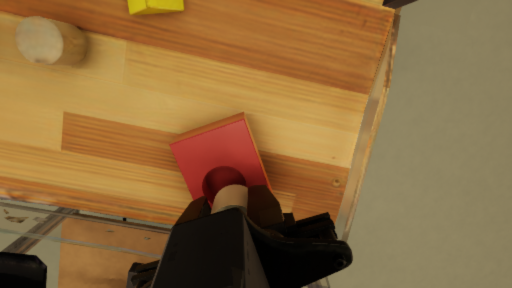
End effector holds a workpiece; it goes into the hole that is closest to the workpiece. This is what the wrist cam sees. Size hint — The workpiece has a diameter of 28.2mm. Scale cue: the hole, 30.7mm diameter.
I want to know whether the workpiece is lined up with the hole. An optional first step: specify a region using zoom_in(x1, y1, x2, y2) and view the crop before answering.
zoom_in(170, 140, 280, 250)
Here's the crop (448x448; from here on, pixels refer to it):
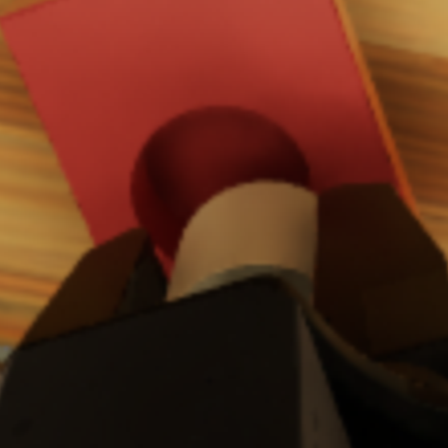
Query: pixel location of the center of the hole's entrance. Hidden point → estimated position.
(221, 191)
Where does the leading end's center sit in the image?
(267, 263)
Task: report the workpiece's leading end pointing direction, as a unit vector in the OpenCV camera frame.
[-0.03, -0.24, 0.97]
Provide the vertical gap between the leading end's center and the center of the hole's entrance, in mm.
18.0
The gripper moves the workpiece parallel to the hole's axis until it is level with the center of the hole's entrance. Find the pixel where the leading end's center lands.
(270, 216)
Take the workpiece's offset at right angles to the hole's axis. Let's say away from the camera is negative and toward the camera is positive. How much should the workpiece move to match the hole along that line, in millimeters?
+3.8 mm
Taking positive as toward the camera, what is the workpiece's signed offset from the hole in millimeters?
-3.8 mm
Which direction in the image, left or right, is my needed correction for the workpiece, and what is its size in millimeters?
Left, 8.7 mm
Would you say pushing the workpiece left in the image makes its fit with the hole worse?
No
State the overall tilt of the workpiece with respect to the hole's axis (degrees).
1
